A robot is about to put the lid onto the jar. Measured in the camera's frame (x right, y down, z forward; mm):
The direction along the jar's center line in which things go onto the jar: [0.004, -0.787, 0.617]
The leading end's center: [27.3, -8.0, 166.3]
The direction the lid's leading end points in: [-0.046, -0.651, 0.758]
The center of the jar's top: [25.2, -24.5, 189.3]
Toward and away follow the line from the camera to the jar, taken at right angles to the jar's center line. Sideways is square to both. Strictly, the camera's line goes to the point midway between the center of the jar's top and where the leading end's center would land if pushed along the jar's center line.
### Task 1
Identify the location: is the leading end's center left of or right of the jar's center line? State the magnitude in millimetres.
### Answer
right, 3.7 mm
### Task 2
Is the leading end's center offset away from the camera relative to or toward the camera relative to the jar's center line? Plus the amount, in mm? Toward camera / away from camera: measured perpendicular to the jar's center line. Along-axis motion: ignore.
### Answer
toward, 7.4 mm
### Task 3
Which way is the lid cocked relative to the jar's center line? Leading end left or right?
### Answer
left
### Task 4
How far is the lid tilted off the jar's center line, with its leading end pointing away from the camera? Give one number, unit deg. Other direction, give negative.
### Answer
+10
